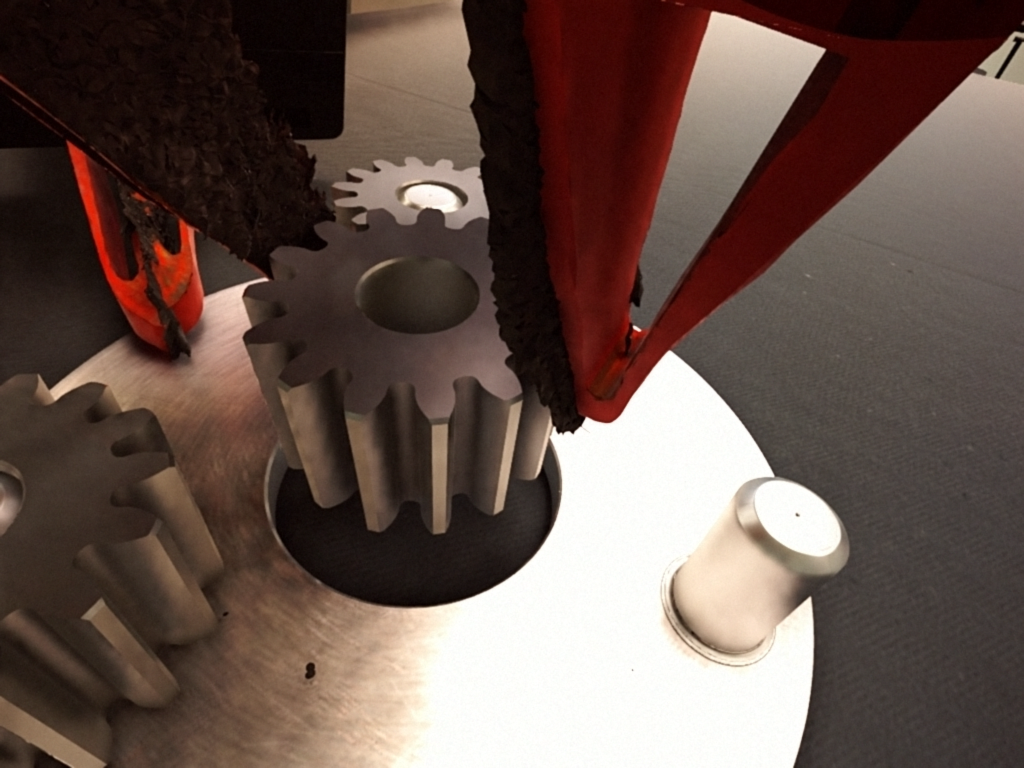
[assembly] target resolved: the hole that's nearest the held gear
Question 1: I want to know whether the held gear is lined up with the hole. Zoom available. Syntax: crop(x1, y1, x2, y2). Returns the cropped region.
crop(50, 30, 670, 650)
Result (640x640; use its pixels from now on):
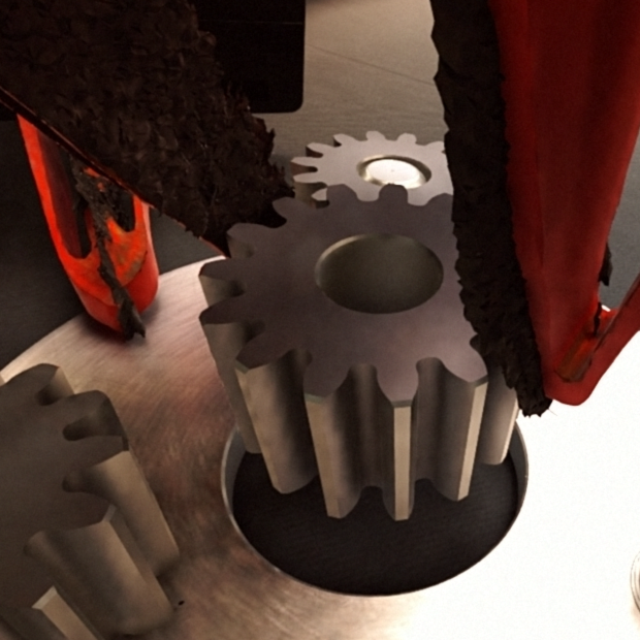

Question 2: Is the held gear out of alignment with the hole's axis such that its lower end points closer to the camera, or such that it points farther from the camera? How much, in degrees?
4 degrees farther

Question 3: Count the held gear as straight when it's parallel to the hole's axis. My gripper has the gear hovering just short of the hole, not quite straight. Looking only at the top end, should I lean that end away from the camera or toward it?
Away from the camera.

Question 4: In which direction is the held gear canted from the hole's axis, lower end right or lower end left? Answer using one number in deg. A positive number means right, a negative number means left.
2

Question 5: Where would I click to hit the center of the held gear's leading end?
(384, 397)

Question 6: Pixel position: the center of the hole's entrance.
(382, 449)

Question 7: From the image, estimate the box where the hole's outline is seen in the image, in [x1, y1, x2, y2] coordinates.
[224, 352, 525, 591]

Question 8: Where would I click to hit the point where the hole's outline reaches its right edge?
(525, 450)

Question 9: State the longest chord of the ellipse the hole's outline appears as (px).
301

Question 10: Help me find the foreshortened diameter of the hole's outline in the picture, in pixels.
239

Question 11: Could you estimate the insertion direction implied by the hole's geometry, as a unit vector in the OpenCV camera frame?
[-0.13, 0.72, 0.68]

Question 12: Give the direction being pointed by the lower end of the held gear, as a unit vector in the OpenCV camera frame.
[-0.10, 0.67, 0.74]

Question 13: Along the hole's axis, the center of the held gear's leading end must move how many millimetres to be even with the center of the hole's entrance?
13 mm

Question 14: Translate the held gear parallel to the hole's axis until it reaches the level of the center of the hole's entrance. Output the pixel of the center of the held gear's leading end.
(382, 448)
